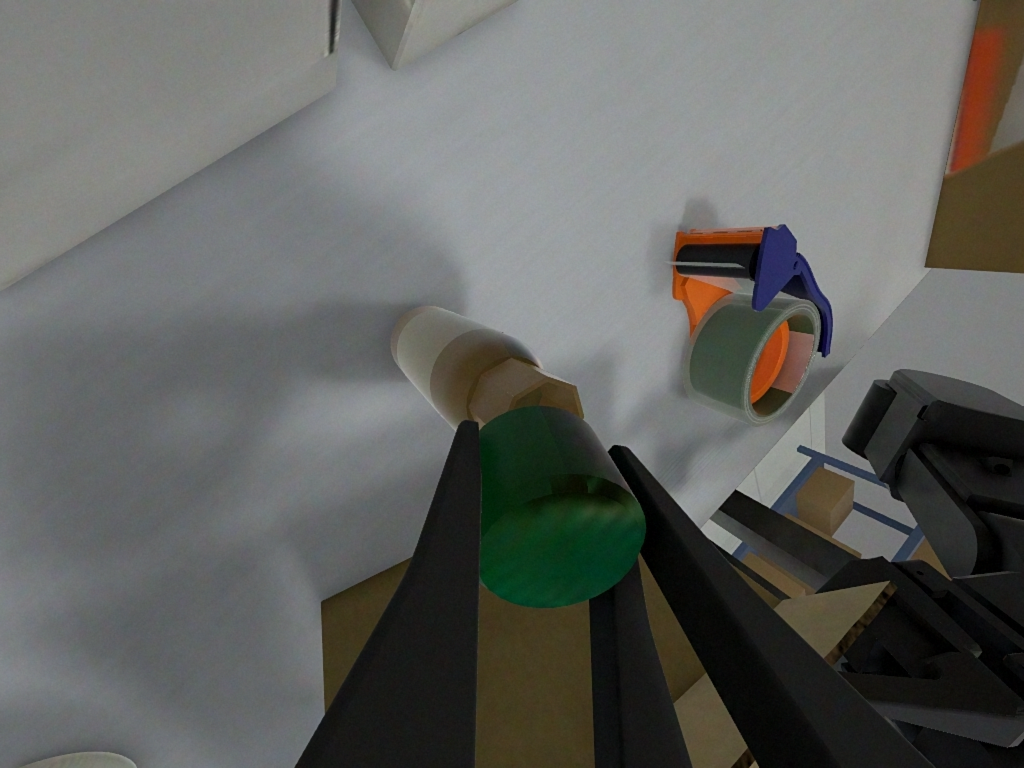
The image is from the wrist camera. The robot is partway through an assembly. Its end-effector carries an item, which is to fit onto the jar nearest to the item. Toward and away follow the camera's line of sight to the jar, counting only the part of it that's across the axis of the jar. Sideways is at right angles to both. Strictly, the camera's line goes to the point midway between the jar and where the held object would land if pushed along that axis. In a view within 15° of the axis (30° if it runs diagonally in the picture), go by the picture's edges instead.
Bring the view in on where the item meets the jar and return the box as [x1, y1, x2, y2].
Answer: [350, 320, 710, 680]
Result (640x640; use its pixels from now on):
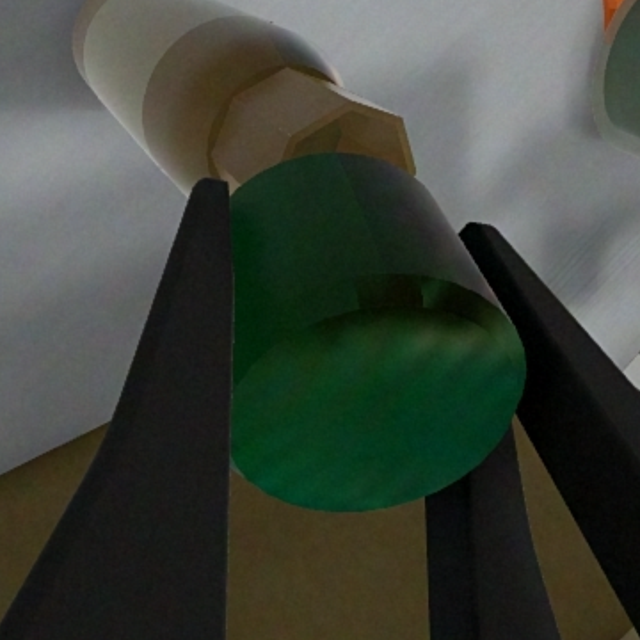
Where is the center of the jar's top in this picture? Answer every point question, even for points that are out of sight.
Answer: [345, 188]
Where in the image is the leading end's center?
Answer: [327, 260]
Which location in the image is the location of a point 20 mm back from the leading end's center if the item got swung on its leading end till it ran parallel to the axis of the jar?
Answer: [433, 361]
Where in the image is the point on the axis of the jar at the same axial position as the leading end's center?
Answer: [391, 222]
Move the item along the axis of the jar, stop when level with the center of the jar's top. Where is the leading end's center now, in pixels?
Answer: [285, 220]
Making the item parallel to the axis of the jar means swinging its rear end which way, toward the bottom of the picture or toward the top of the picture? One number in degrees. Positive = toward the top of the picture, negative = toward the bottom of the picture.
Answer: 19.0
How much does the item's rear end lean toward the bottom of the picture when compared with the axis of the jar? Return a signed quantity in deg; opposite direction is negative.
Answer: 19.0
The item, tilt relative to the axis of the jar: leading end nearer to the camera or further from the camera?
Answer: Further
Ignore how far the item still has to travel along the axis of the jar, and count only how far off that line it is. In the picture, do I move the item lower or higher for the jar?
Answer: Move it higher in the picture.
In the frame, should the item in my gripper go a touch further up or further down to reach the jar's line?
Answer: up
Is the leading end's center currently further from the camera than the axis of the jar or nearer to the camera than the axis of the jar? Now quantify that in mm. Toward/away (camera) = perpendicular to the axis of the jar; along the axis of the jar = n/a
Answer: Nearer, 5 mm
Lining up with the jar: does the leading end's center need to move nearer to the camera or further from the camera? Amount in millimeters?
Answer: Further, 5 mm
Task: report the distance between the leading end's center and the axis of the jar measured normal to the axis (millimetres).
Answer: 10 mm
